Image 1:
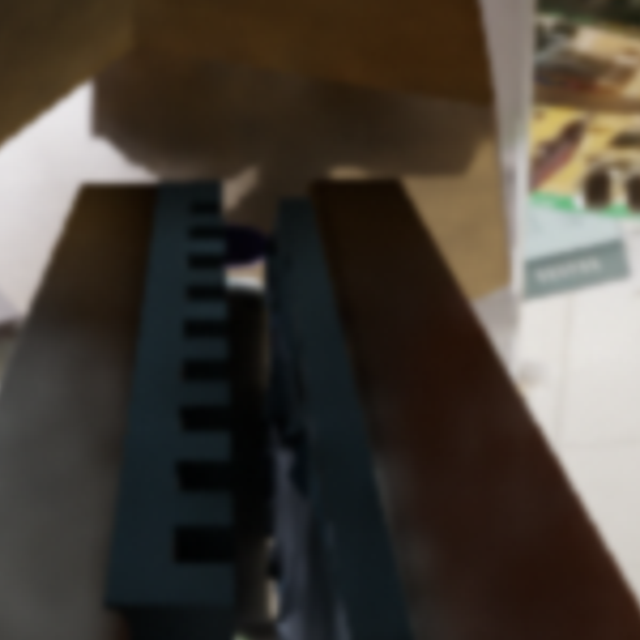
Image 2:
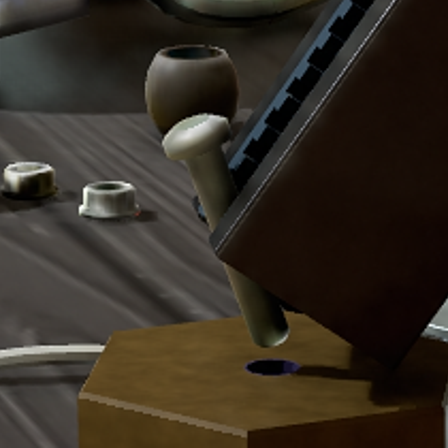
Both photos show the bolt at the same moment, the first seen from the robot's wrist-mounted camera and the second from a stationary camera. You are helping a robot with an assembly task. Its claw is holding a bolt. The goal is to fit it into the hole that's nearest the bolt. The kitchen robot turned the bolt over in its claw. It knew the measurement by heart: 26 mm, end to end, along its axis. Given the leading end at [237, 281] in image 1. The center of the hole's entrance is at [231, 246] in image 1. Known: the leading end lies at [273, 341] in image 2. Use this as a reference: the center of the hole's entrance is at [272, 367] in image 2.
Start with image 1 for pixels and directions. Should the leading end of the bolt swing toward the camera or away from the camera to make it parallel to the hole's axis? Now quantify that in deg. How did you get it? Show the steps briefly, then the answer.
If it were straight, the bolt would be seen about 59° from end-on
It's seen about 79° from end-on
Its tail end leans 79 - 59 = 20° away from the camera, so its leading end points toward the camera
So: away, 20 degrees
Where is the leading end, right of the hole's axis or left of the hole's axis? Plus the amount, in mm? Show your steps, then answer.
Leading end at [237, 281], hole at [231, 246]
Gap along the axis ≈ 3.0 mm
Pushed straight in, it lands at [237, 246]
Its miss has a component of 5.7 px right
Scale that way ≈ 13.71 px/mm
Offset = 5.7 / 13.71 = 0.4 mm
So: right, 0.4 mm
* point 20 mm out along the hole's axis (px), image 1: [233, 509]
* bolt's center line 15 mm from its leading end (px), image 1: [240, 493]
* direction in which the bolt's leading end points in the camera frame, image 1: [0.00, -0.98, 0.18]
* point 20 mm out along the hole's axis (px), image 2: [271, 187]
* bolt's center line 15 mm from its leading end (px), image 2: [226, 216]
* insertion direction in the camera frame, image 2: [0.02, 0.98, 0.19]
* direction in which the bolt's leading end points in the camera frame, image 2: [0.35, 0.91, 0.21]
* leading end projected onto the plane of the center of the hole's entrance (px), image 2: [273, 368]
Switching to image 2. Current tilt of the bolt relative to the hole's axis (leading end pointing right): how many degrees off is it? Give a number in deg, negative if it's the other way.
19
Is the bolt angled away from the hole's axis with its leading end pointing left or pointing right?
right
